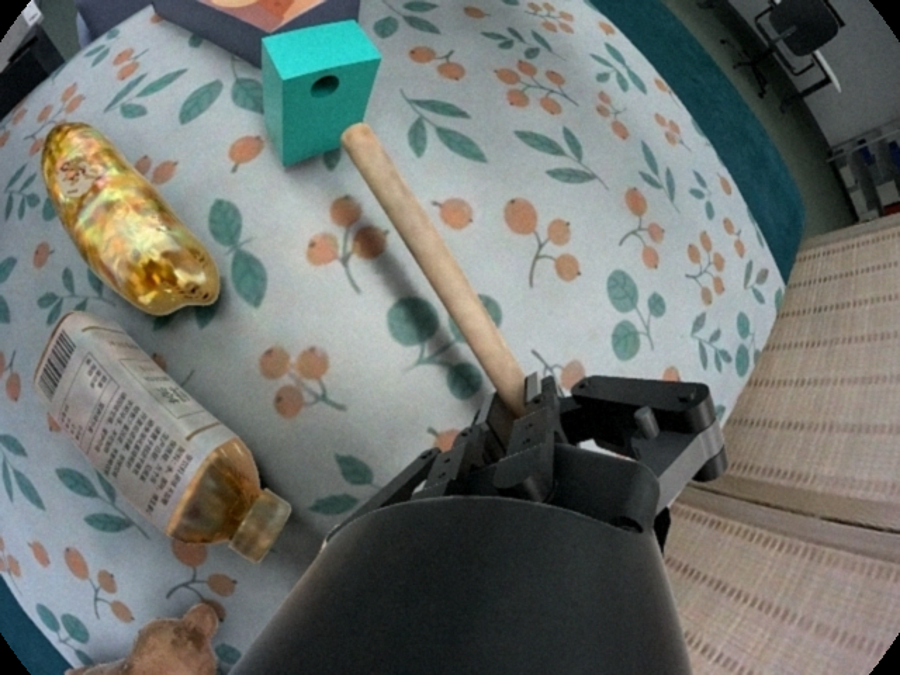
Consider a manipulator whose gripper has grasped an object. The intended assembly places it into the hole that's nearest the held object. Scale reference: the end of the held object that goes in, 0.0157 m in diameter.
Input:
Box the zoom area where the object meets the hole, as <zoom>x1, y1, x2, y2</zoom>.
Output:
<zoom>250, 40, 450, 240</zoom>
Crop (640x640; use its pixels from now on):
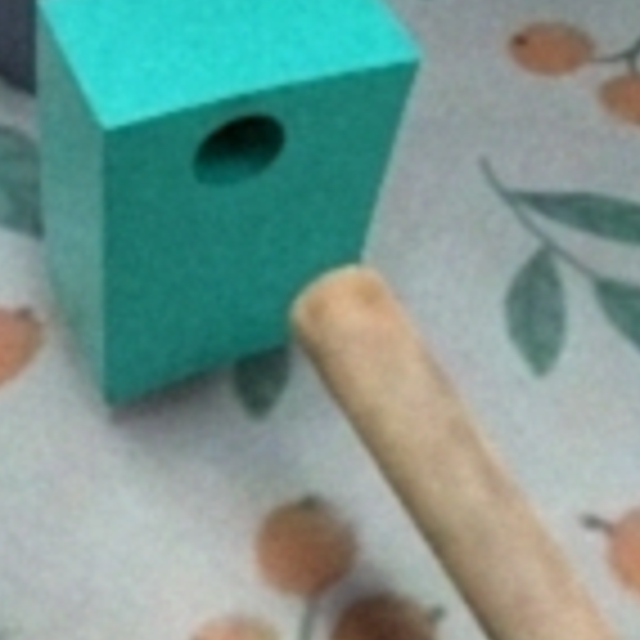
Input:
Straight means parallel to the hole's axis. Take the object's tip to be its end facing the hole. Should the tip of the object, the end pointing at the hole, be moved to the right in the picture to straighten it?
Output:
Yes
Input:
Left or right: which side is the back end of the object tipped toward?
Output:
Right
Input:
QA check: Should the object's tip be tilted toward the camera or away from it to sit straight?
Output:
The tip should be tilted 7.0° away from the camera.
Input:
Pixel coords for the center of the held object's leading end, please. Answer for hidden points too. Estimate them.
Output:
(323,285)
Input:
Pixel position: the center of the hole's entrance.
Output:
(238,151)
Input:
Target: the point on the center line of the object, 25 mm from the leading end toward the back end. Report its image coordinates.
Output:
(405,409)
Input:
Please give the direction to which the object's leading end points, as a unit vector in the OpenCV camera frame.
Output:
[-0.53, -0.83, -0.17]
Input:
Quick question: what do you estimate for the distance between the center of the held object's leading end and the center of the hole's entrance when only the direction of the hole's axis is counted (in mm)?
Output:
35
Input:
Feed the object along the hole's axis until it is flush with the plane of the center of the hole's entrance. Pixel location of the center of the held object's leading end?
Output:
(238,143)
